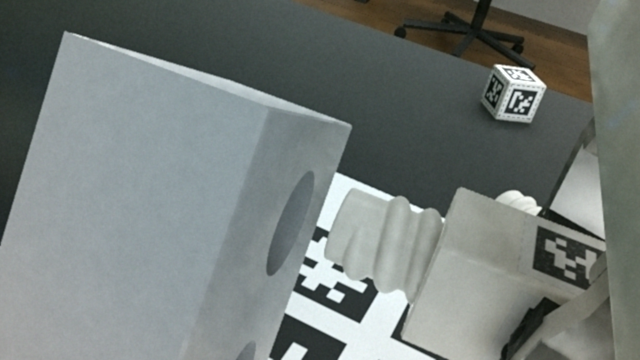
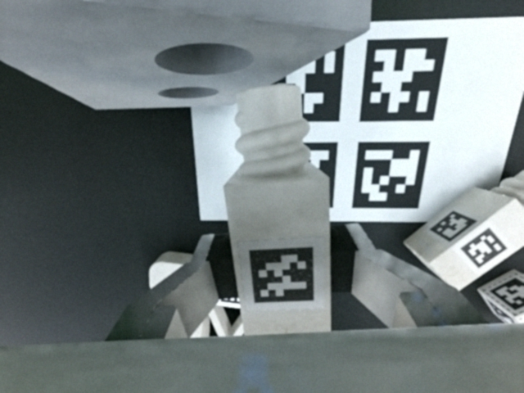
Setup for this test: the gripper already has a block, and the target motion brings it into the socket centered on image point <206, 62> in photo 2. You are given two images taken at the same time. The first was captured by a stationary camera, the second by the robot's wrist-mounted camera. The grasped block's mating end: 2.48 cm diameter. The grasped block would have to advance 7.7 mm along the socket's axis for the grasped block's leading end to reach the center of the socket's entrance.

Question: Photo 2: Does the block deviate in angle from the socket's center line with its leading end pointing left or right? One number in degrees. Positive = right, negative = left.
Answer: -1
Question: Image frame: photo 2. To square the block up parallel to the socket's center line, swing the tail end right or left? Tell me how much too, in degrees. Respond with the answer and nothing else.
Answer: 1 deg left
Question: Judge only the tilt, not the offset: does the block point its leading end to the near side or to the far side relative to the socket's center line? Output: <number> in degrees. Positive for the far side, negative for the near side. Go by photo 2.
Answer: -1
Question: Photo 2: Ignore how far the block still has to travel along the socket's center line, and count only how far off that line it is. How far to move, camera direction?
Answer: 5 mm toward the camera.
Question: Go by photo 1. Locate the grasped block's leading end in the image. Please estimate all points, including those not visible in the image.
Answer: [338, 222]
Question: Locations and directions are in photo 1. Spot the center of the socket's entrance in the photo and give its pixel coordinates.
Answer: [291, 223]
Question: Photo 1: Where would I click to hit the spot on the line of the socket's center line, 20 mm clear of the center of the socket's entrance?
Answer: [370, 255]
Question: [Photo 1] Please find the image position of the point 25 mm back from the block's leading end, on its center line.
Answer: [428, 259]
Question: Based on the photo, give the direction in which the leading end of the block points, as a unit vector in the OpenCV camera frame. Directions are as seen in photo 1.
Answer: [-0.91, -0.36, 0.17]
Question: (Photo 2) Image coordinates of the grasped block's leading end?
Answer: [268, 90]
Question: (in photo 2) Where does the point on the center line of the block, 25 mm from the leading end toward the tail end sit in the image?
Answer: [274, 170]
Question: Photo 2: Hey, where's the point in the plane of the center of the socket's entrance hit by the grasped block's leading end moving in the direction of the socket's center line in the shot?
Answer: [266, 63]
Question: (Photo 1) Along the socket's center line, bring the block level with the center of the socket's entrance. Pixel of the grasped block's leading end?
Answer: [311, 211]
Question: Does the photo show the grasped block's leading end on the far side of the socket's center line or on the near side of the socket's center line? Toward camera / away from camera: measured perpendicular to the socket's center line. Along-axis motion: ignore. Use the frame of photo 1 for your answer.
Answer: Far side
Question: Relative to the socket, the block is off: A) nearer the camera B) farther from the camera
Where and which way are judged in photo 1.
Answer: B
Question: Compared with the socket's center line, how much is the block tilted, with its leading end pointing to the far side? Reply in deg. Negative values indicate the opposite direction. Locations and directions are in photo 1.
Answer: -1
